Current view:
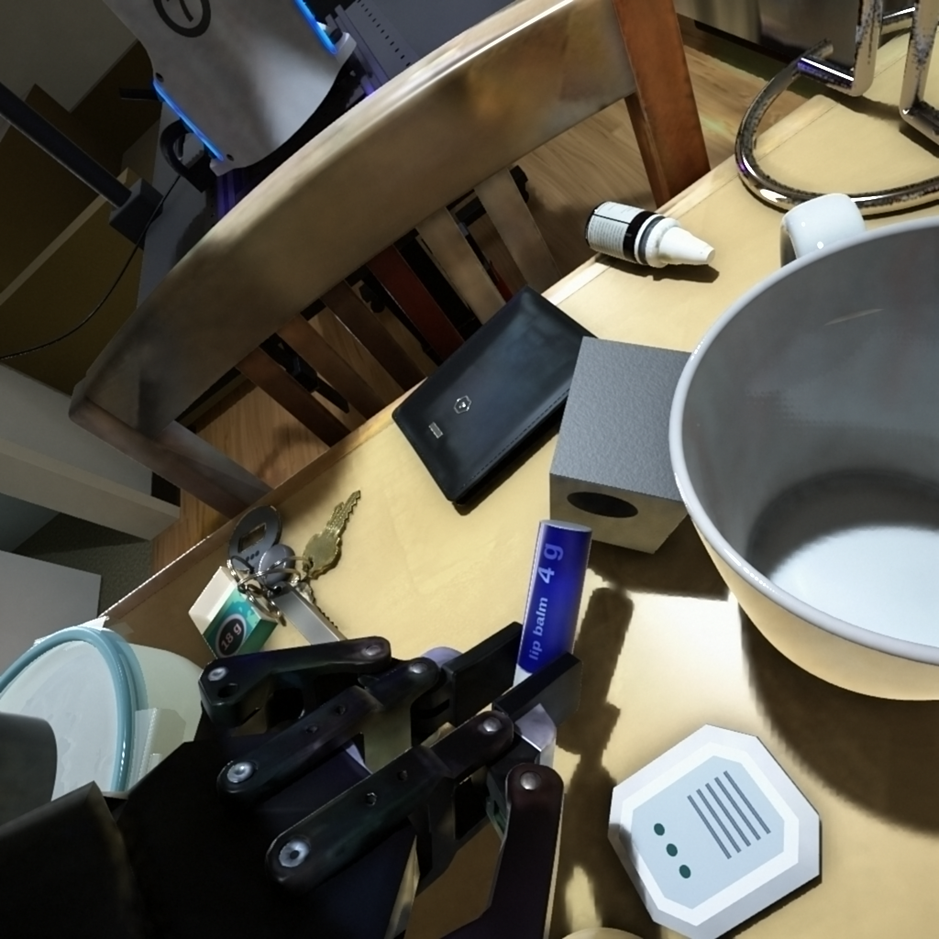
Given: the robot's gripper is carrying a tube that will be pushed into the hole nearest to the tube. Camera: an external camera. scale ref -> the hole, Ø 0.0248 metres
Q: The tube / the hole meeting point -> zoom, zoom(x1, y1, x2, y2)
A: zoom(460, 460, 720, 720)
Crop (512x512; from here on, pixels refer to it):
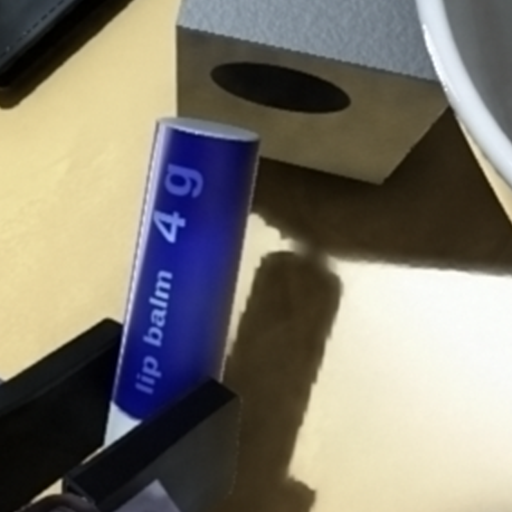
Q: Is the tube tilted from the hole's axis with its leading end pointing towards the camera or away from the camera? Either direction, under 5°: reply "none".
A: towards
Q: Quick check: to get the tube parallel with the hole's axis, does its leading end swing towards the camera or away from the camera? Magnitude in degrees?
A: away, 21.6°
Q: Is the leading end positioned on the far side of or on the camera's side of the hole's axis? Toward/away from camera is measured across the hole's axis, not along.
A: far side
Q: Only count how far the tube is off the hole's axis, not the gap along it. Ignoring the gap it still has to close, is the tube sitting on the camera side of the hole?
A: No
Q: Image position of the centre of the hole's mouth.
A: (279, 88)
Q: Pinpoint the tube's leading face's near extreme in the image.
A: (207, 132)
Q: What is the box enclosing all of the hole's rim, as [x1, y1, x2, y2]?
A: [210, 62, 350, 113]
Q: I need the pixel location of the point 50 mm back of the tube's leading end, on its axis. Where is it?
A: (164, 395)
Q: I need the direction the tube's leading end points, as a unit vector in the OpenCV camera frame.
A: [0.15, -0.99, -0.04]
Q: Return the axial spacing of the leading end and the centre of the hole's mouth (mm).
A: 9.3 mm
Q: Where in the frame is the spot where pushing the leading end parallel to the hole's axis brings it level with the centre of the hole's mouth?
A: (220, 78)
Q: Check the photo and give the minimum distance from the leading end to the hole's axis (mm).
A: 10.7 mm
